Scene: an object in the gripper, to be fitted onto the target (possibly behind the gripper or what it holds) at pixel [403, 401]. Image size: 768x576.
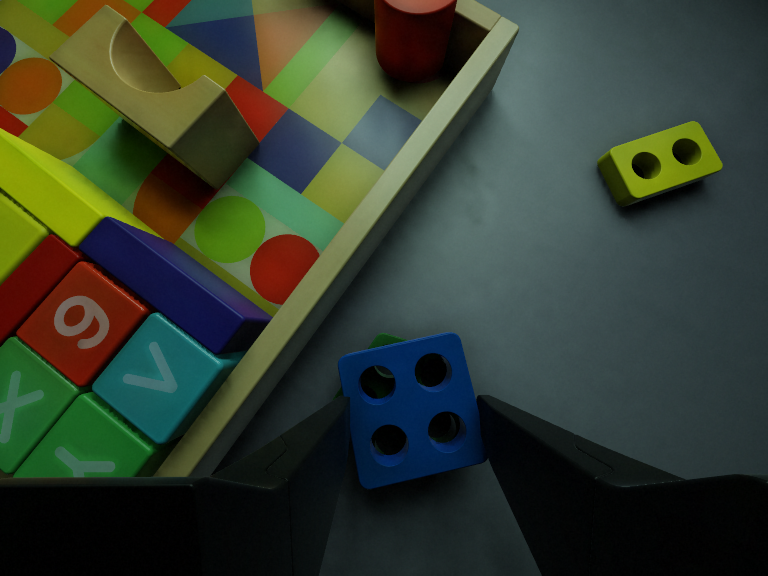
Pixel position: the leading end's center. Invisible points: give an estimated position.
(409, 402)
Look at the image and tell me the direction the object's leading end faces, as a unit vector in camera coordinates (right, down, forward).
[0.00, 0.15, 0.99]
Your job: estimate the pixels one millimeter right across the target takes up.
2.6
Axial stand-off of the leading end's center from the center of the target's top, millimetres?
Hard to tell from nearly end-on: roughly 0 to 6 mm. A look from the side would settle it.
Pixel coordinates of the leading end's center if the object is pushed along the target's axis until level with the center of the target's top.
(408, 399)
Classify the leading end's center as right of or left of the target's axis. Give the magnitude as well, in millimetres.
Right, 2.0 mm
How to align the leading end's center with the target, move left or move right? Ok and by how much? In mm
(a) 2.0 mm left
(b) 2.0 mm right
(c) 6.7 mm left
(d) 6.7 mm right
a
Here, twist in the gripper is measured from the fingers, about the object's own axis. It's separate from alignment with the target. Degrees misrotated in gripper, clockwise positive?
-12°
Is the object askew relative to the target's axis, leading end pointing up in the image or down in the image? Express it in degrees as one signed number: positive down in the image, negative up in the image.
0
